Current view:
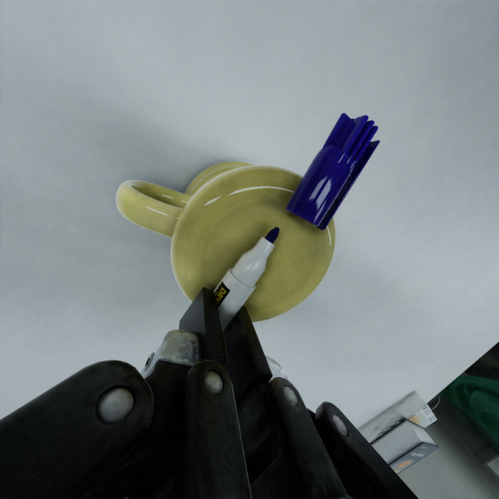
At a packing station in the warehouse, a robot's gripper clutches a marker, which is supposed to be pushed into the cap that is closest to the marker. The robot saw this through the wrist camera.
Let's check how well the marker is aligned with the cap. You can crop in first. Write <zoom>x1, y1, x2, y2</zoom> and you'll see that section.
<zoom>230, 180, 330, 280</zoom>
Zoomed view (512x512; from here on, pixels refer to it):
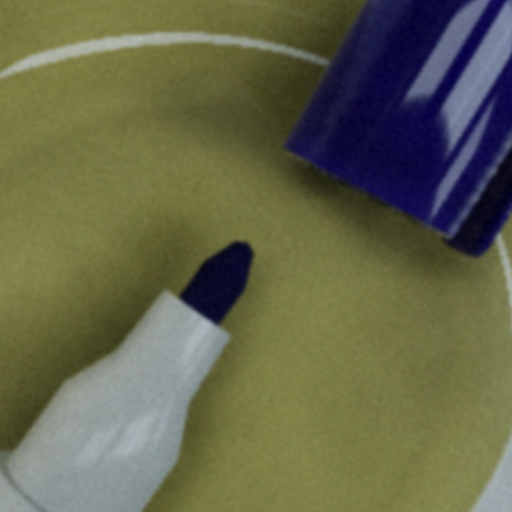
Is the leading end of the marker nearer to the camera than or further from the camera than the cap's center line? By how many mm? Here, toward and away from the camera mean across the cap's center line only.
Hard to tell from this view: probably between 10.0 mm nearer and 10.0 mm further. A closer look or another angle would help.
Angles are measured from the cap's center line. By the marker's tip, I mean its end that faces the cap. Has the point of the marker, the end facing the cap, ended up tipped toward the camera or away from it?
Away from it
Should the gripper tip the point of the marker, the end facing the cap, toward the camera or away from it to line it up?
Toward the camera
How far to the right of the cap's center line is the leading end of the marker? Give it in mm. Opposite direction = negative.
-6.4
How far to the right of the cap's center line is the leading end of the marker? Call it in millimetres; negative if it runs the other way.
-6.4
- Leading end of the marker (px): (248, 242)
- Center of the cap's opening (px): (364, 194)
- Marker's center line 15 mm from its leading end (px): (149, 380)
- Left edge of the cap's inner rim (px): (293, 156)
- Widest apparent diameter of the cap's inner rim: 162 px
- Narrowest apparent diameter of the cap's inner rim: 3 px
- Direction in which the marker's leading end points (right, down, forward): [0.57, -0.81, -0.12]
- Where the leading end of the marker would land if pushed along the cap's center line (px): (296, 158)
